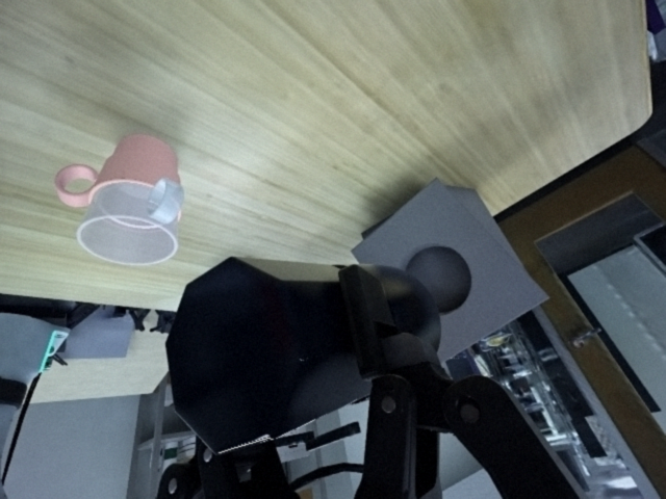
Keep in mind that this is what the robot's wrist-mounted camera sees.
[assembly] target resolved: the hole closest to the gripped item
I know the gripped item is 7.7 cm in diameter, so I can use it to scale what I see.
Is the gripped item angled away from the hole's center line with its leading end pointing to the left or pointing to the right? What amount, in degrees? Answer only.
0°

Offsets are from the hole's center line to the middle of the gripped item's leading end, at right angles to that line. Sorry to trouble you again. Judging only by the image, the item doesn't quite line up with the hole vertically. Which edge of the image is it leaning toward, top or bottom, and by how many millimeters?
Bottom, 28.0 mm

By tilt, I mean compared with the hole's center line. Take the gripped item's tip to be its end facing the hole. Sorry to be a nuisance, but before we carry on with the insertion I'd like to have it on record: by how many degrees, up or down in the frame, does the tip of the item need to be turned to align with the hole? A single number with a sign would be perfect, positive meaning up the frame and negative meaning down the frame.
+5°

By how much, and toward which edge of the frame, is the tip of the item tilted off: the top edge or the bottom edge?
5° toward the bottom edge

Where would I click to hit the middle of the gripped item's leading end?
(380,323)

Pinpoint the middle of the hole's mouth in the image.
(431,279)

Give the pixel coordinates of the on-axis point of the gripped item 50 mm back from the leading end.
(347,329)

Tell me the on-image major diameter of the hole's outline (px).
76 px

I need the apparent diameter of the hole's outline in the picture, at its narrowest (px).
72 px

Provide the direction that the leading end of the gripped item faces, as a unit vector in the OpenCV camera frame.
[0.48, 0.16, 0.86]

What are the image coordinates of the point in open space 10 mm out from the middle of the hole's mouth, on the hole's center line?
(429,279)

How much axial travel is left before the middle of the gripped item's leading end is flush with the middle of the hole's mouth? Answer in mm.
Hard to tell from nearly end-on: probably 140 to 175 mm. A look from the side would settle it.

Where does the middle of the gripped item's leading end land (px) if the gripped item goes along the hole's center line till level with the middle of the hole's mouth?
(425,305)
